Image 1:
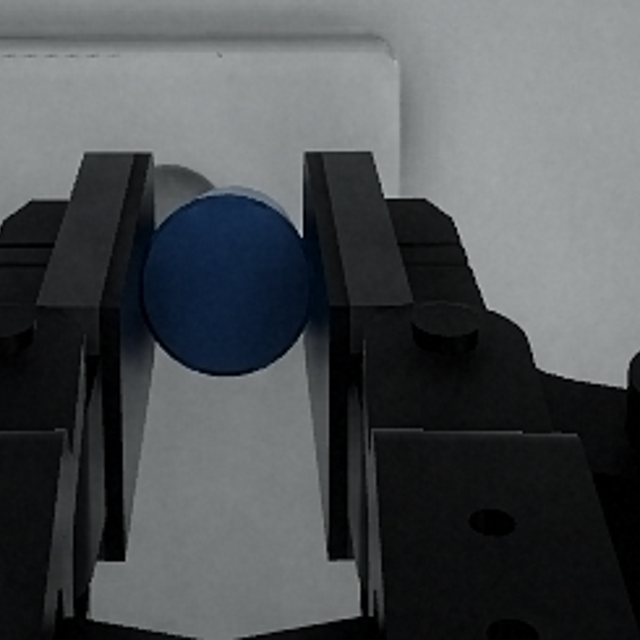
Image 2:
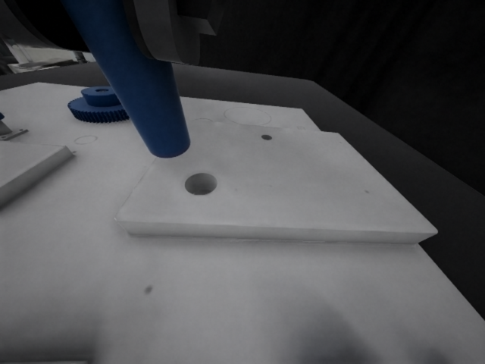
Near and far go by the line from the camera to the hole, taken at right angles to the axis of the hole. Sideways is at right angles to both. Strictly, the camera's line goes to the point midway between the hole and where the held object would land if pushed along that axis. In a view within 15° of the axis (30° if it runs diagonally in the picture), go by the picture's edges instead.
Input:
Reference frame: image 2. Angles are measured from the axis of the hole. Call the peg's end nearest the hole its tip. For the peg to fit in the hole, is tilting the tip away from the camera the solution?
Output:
No

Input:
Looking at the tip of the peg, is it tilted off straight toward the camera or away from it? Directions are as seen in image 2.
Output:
Away

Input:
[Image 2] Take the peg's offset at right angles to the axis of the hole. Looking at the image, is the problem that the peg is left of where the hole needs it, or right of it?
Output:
It's left of it.

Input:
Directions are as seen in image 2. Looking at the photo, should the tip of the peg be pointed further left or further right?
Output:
It should be pointed further left.

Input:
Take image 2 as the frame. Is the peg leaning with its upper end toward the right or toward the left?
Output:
Its upper end is leaning toward the left.

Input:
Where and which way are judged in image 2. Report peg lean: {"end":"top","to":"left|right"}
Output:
{"end":"top","to":"left"}
